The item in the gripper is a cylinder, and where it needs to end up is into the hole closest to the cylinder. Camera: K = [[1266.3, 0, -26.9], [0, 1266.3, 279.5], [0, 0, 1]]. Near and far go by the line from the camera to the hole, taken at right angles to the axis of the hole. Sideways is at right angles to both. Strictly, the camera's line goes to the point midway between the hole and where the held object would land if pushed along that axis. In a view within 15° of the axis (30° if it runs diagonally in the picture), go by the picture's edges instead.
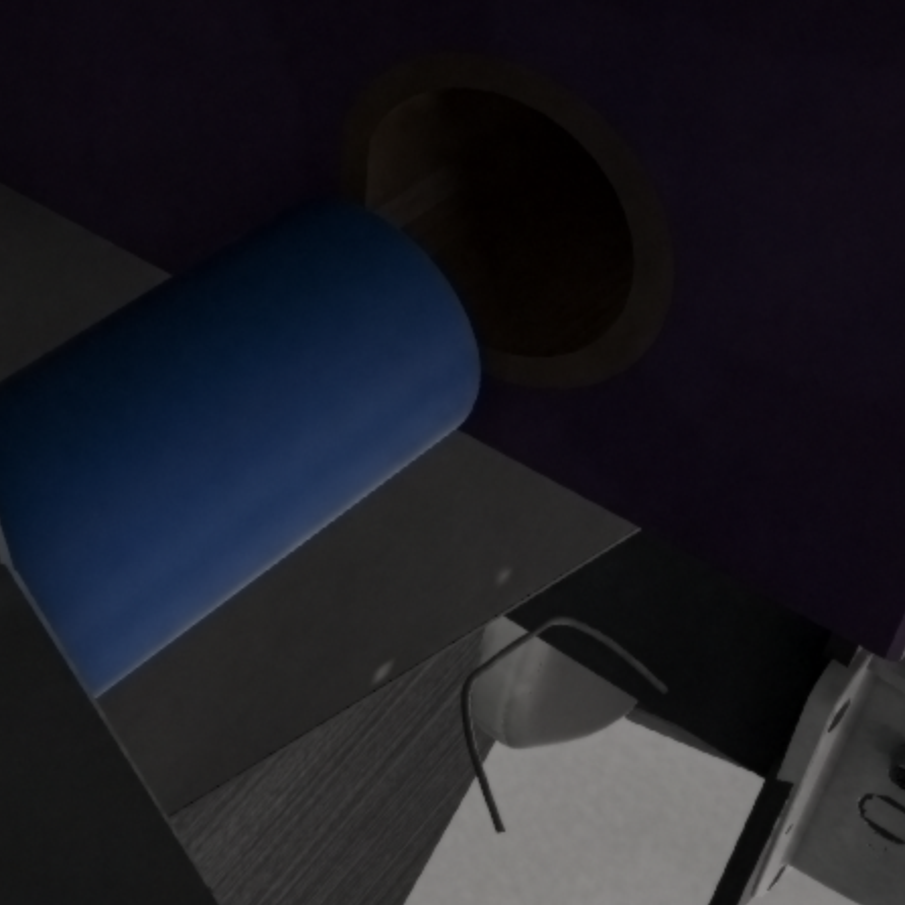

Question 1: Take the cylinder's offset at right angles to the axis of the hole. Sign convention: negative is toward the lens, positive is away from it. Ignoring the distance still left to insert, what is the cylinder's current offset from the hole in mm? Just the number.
2.6

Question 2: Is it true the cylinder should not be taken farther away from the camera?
Yes

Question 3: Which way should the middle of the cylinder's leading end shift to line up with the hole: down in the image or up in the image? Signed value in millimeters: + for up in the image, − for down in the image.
0.3

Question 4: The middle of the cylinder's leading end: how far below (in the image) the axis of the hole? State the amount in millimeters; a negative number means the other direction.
0.3

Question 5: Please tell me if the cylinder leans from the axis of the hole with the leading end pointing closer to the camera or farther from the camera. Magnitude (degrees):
5° closer

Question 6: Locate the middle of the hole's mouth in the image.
(486, 225)

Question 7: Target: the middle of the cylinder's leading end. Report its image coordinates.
(373, 310)

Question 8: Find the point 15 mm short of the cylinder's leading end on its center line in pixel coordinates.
(172, 447)

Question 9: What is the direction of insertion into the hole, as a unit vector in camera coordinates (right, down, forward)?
[0.78, -0.44, 0.44]

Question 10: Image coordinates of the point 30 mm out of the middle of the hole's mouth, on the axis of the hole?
(97, 495)

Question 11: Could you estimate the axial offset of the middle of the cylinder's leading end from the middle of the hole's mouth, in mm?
8.1

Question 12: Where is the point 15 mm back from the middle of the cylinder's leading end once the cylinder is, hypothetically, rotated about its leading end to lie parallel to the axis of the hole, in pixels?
(183, 443)

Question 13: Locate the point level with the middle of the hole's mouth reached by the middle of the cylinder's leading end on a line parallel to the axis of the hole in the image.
(461, 249)

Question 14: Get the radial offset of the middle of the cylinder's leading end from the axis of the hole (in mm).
2.7
